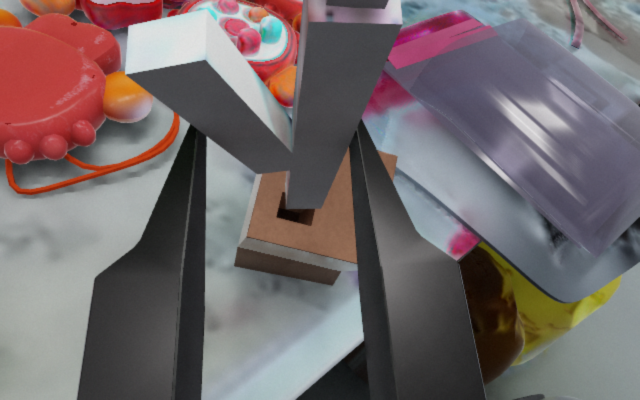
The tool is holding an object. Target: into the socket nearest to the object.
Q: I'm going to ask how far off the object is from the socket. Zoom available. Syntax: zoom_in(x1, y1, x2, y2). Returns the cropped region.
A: zoom_in(220, 110, 350, 240)
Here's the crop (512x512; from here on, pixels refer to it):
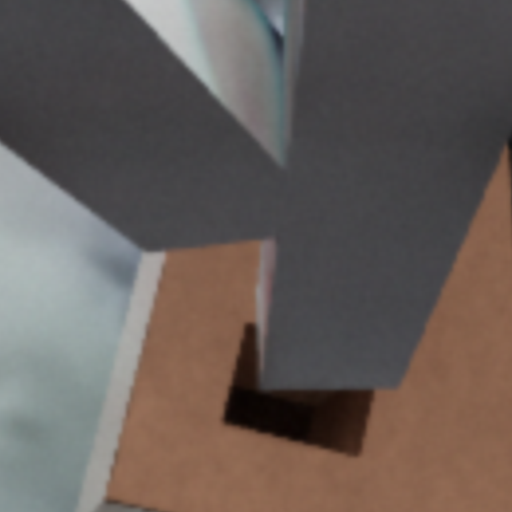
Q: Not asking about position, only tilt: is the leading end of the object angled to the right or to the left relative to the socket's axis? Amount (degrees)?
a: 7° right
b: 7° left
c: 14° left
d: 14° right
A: a
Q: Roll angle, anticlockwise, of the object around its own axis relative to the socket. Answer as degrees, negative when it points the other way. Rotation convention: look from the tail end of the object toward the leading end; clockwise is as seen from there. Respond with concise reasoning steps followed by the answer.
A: Across its leading end, its midline runs from x=257, y=341 to x=396, y=340
Matched to the socket, that would run from x=259, y=324 to x=395, y=356
So it's rolled about 14° anticlockwise
Answer: +14
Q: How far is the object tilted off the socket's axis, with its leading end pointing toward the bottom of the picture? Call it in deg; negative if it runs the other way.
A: +5
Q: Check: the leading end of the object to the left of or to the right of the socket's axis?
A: left
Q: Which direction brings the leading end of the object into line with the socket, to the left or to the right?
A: right
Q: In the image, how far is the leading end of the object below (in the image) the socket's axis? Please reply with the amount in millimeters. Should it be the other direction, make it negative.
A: +1.1
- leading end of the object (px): x=327, y=340
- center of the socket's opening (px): x=302, y=389
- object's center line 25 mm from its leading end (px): x=359, y=242
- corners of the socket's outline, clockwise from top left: x=246, y=321, x=381, y=357, x=359, y=457, x=221, y=422
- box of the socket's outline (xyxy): [221, 321, 381, 457]
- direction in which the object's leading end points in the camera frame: [-0.12, 0.25, 0.96]
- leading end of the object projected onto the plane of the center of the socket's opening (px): x=260, y=399
